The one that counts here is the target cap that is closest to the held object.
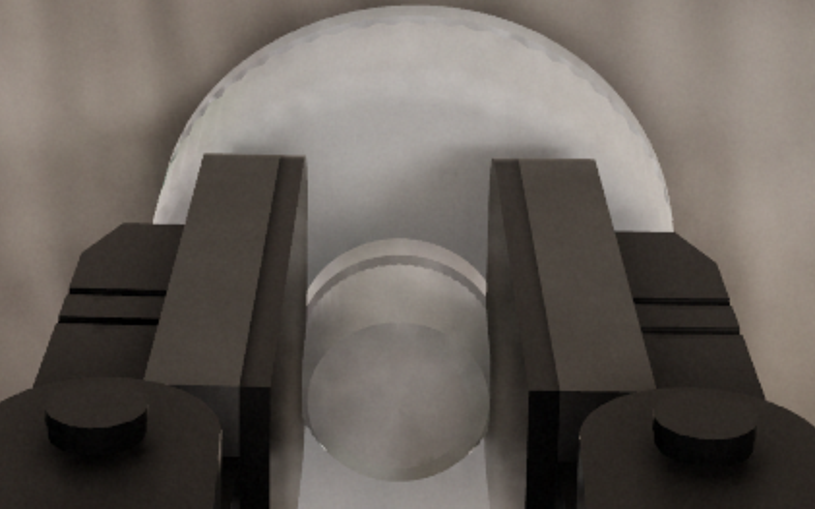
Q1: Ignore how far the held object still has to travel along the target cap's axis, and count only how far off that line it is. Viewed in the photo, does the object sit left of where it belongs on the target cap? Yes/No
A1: Yes
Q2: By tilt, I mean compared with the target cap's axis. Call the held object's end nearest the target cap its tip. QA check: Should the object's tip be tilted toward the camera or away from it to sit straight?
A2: The tip should be tilted 2° toward the camera.
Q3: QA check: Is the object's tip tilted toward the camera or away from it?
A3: The tip is tilted 2° away from the camera.
